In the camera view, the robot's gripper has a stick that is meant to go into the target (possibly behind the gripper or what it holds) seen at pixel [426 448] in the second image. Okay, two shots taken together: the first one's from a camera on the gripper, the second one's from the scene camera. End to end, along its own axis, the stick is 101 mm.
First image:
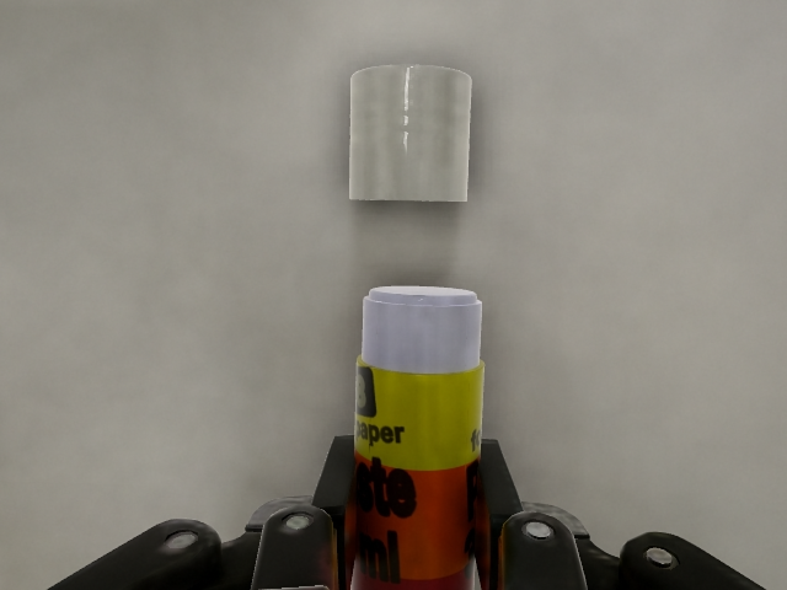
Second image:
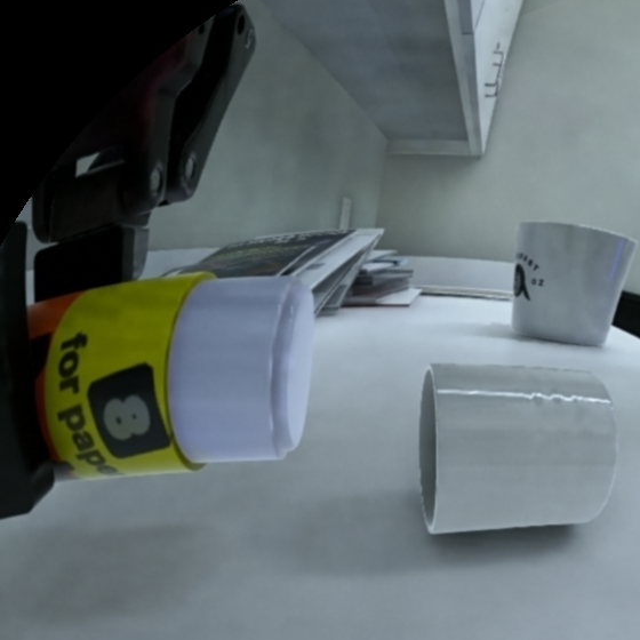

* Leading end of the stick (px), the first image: (422, 290)
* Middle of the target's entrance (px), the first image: (408, 200)
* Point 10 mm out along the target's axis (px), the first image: (407, 240)
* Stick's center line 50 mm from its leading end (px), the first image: (415, 501)
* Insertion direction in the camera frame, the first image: [0.02, -0.98, -0.17]
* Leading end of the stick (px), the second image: (301, 367)
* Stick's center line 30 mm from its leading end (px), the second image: (126, 378)
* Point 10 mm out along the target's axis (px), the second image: (368, 451)
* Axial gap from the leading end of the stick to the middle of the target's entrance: 20.0 mm
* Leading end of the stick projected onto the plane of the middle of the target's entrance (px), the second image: (434, 362)
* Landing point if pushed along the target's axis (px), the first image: (425, 201)
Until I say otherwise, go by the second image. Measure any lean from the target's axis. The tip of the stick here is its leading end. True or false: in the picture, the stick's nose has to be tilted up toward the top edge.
True
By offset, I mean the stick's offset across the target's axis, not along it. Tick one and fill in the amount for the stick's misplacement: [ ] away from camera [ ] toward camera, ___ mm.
Toward camera, 8.2 mm
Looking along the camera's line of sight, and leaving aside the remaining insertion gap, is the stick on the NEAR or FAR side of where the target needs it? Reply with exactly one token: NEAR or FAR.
NEAR
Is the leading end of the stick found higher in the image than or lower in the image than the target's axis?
Higher
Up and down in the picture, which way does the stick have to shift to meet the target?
Down
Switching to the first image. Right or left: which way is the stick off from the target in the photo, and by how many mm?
Right, 4.1 mm
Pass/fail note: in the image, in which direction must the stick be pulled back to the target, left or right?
Left
